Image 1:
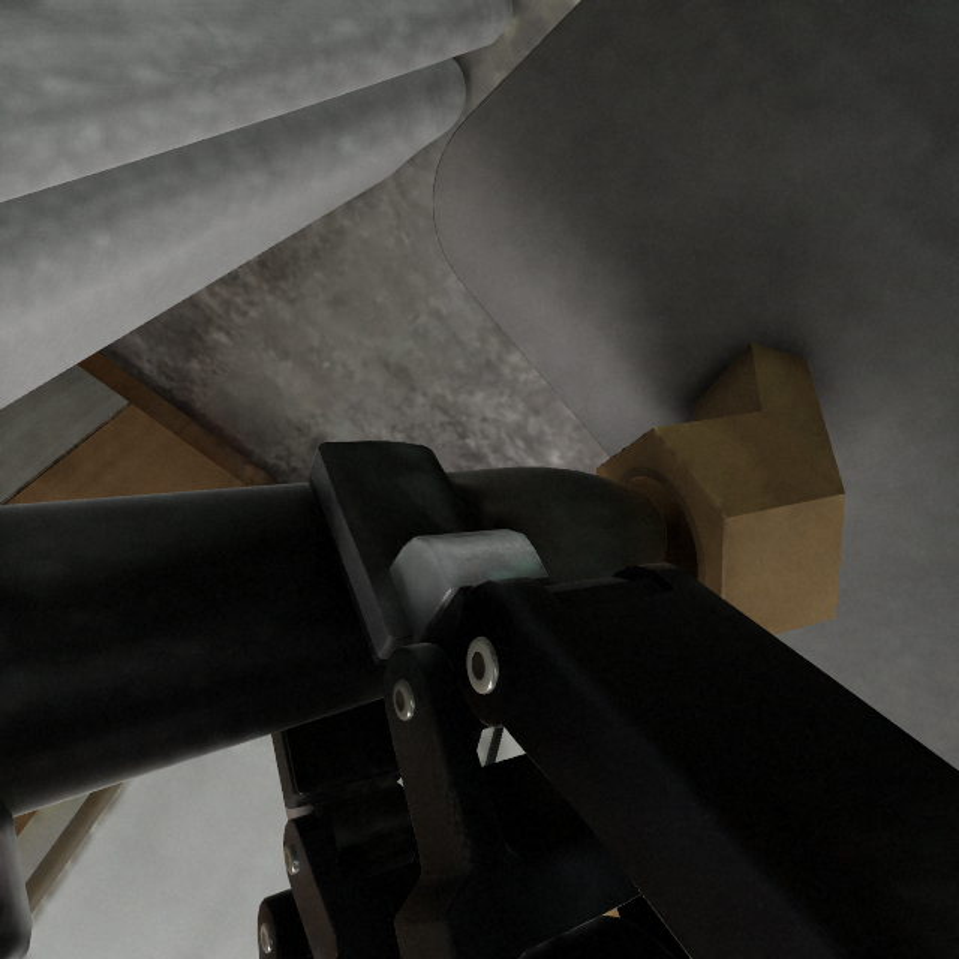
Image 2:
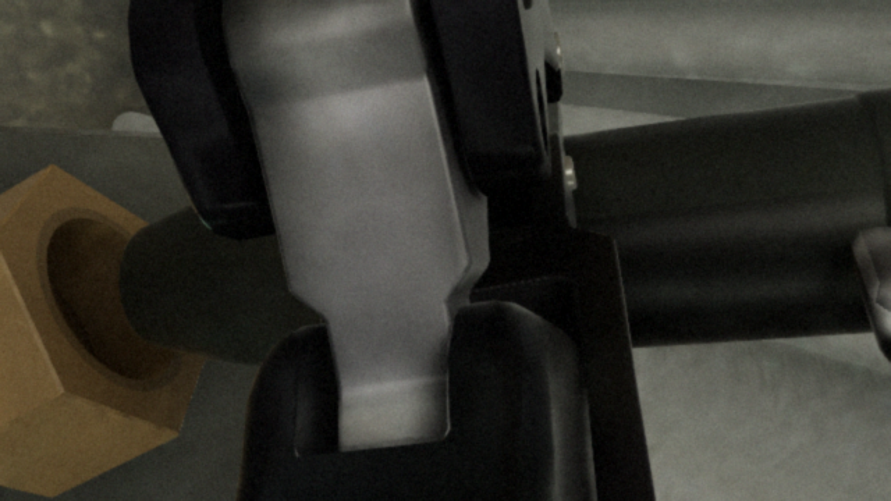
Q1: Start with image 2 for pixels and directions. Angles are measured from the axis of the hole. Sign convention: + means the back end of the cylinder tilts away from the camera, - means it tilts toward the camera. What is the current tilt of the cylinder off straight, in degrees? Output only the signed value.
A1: -6
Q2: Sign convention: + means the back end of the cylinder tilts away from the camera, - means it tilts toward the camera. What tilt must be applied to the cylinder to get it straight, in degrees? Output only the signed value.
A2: +6
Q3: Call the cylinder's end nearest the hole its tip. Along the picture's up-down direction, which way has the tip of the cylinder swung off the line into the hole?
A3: Upward
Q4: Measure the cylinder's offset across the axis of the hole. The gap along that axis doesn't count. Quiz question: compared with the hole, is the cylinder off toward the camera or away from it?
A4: Away from it
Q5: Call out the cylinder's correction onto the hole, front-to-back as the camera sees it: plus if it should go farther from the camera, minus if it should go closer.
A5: -4.2 mm
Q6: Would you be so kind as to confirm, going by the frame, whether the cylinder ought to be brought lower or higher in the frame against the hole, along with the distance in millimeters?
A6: Higher, 1.4 mm
